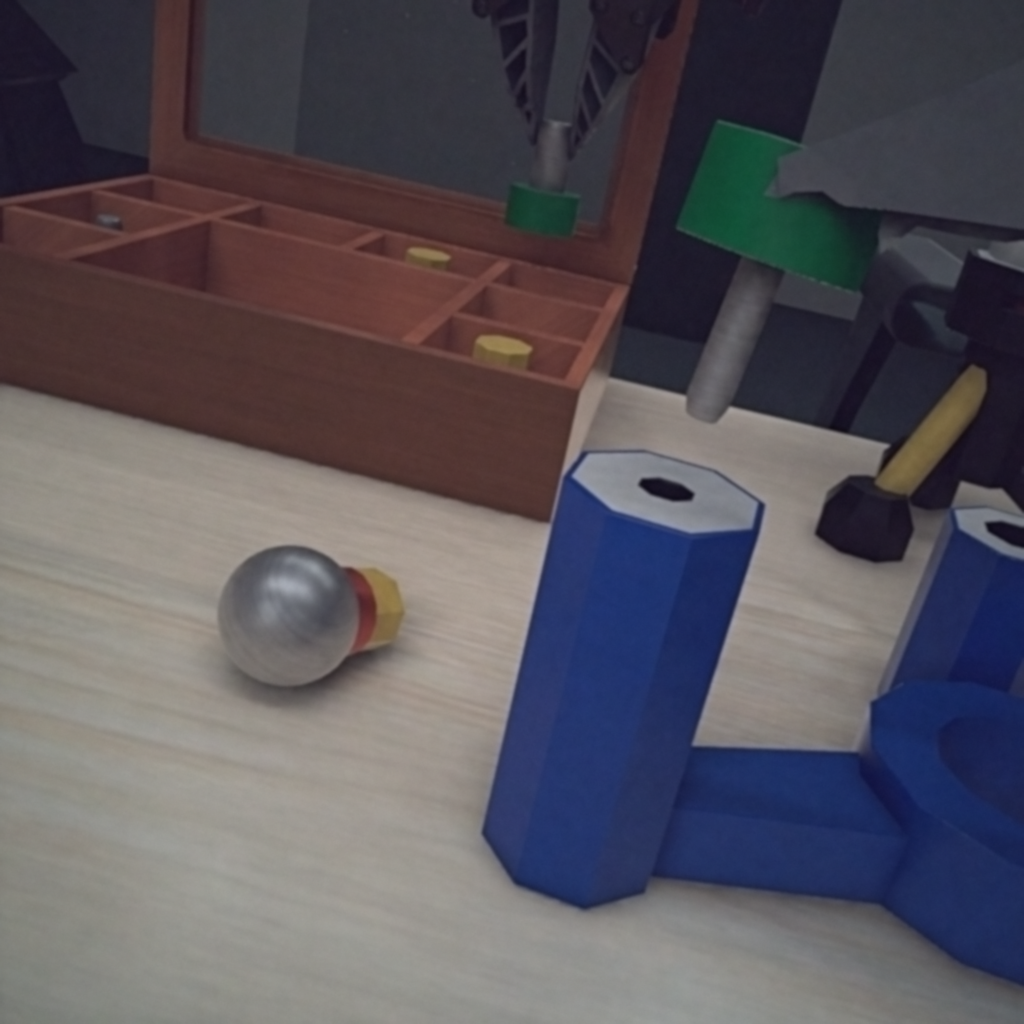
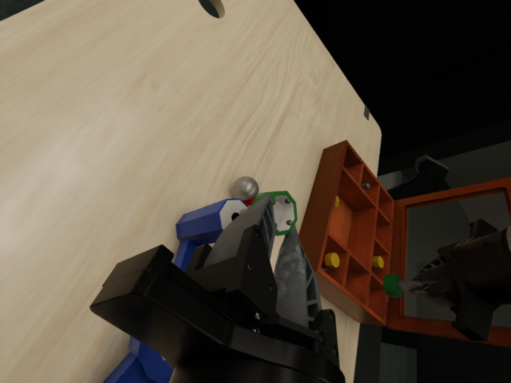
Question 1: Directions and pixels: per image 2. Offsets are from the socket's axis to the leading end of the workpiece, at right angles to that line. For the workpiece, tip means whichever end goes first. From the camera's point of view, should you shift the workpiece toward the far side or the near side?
The far side
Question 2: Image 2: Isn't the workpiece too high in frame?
Yes
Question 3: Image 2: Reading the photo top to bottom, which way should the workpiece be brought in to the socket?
Toward the bottom
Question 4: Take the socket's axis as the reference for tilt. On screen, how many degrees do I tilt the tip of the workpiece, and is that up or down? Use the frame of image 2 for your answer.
9°, down
